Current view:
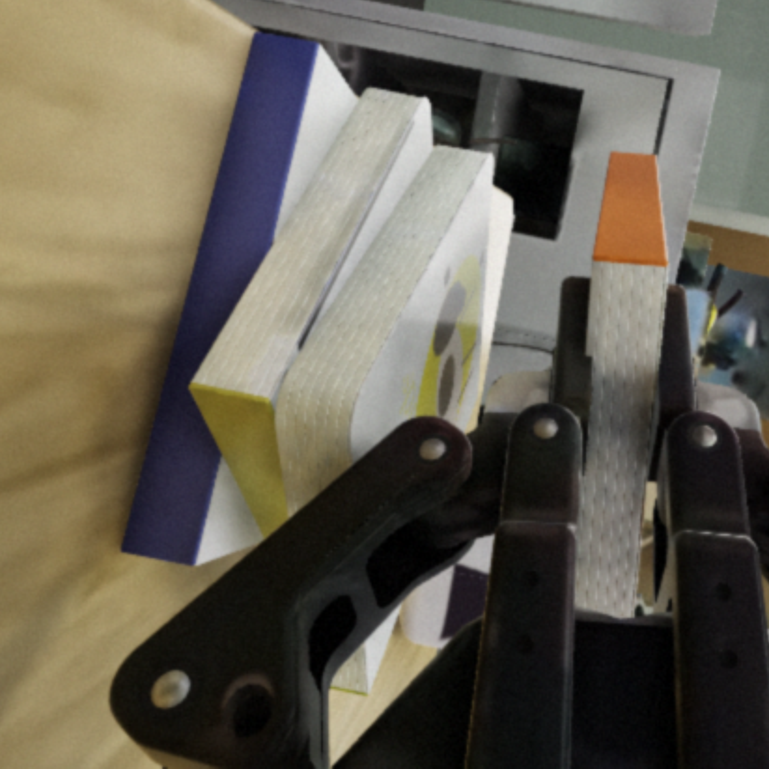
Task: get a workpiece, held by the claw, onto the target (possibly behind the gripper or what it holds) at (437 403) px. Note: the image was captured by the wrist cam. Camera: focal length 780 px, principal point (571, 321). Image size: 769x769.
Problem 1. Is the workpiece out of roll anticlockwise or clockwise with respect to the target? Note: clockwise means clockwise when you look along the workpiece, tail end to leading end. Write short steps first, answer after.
Across its leading end, its midline runs from (579, 501) to (598, 190)
Matched to the target, that would run from (582, 474) to (595, 208)
So it's rolled about 15° clockwise
Answer: Clockwise

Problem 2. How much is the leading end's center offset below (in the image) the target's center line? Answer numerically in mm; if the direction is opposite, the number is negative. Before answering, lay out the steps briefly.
Leading end at (588, 359), target at (437, 403)
Gap along the axis ≈ 33.2 mm
Pushed straight on, it lands at (462, 335)
Its miss has a component of 70.9 px toward the top of the picture
Scale that way ≈ 4.02 px/mm
Offset = 70.9 / 4.02 = 17.6 mm
Answer: -17.6

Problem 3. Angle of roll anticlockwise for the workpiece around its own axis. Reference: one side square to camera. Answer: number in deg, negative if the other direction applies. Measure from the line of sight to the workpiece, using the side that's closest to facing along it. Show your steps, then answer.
Across its leading end, its midline runs from (579, 501) to (598, 190)
Square to the camera, that would run from (575, 532) to (600, 189)
So it's rolled about 26° anticlockwise
Answer: 26

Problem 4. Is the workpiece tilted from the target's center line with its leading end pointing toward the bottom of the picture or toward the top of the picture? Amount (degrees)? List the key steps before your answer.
Leading end at (588, 359)
10 mm back along its center line: (626, 362)
If it were straight, that would be at (626, 366)
The difference has a component of 4.3 px toward the top of the picture
At about 3.87 px/mm, that's 4.3 / 3.87 = 1.1 mm
Its tail end leans asin(1.1 / 10) = 6° that way, so its leading end points toward the bottom of the picture
Answer: Down, 6 deg

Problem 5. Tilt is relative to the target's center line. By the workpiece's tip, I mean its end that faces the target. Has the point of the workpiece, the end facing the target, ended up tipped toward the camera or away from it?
Away from it
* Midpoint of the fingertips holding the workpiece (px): (619, 313)
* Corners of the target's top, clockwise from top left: (495, 142), (478, 394), (372, 698), (351, 420)
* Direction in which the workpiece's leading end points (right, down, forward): [-1.00, -0.07, 0.05]
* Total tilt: 6 deg
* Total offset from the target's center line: 23.7 mm
